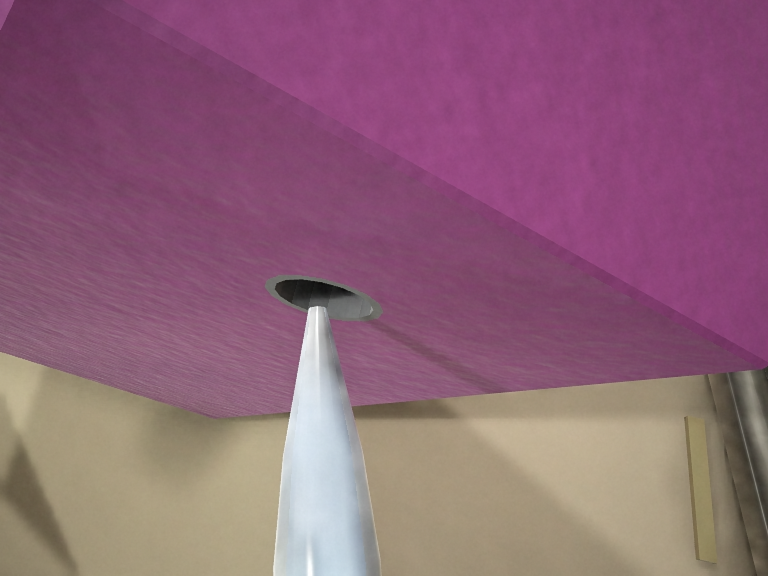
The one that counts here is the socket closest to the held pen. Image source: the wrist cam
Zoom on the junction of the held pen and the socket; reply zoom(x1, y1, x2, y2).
zoom(100, 160, 460, 520)
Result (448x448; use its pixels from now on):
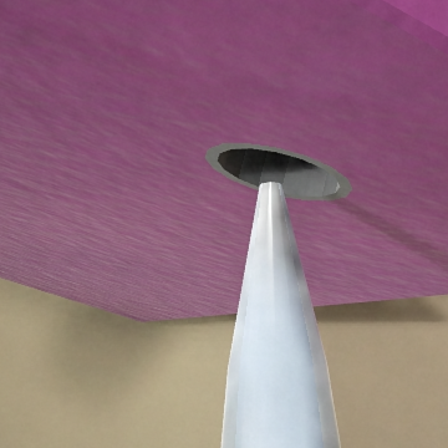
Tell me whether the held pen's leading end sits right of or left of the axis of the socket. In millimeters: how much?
0.4 mm left
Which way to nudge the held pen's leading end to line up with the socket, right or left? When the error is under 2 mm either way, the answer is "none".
none
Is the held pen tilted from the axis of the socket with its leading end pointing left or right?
left
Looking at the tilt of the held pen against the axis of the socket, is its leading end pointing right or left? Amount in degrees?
16° left
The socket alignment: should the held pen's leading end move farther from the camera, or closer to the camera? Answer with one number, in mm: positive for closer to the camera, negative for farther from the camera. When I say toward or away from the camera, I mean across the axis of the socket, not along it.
-2.1
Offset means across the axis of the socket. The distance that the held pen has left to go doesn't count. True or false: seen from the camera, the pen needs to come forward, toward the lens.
False
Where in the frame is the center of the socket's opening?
(278, 173)
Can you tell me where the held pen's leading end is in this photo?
(270, 185)
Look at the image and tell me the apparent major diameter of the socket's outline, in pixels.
124
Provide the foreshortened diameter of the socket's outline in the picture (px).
38
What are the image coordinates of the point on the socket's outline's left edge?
(216, 158)
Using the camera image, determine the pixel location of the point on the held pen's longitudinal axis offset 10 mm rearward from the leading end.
(275, 322)
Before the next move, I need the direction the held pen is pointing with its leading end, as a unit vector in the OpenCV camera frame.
[-0.06, -0.95, 0.30]
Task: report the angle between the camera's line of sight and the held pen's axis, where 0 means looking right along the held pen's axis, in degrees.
74
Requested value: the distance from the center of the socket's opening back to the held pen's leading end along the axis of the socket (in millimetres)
1.7
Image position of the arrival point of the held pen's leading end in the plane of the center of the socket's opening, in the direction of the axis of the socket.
(276, 164)
